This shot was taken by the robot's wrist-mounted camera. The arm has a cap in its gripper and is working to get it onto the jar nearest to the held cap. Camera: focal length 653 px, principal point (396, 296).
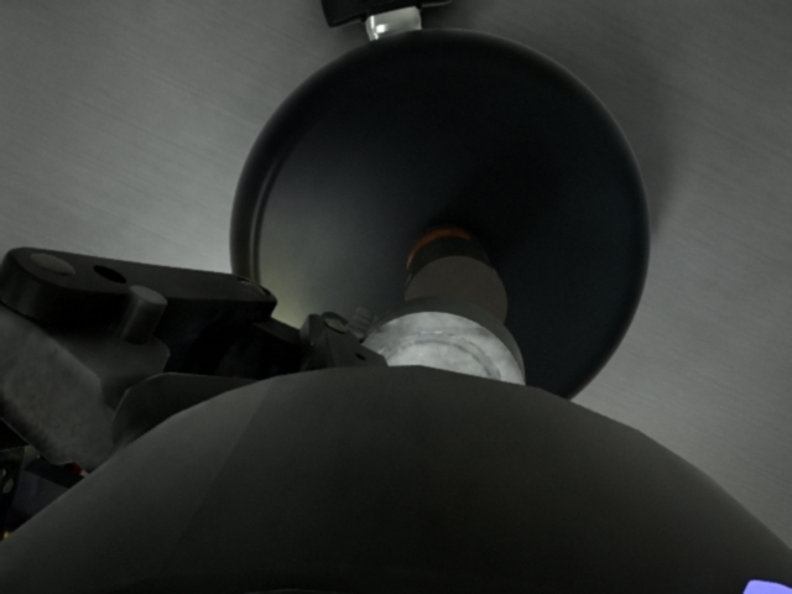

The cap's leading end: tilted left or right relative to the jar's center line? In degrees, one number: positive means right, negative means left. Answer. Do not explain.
6.3
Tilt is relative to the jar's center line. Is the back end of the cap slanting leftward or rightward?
It slants leftward.
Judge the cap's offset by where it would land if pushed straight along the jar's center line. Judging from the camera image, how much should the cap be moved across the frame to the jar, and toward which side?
9.0 mm toward the right
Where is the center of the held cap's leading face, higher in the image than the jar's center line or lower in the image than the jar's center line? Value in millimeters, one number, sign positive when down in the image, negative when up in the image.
-10.1
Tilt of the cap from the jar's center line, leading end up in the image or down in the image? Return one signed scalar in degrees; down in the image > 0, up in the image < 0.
-2.2
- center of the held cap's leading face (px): (438, 377)
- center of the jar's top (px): (455, 306)
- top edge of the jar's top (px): (456, 255)
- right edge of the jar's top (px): (507, 307)
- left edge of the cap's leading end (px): (355, 372)
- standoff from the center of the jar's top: 100.6 mm
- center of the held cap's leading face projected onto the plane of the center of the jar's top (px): (433, 281)
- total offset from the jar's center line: 13.5 mm
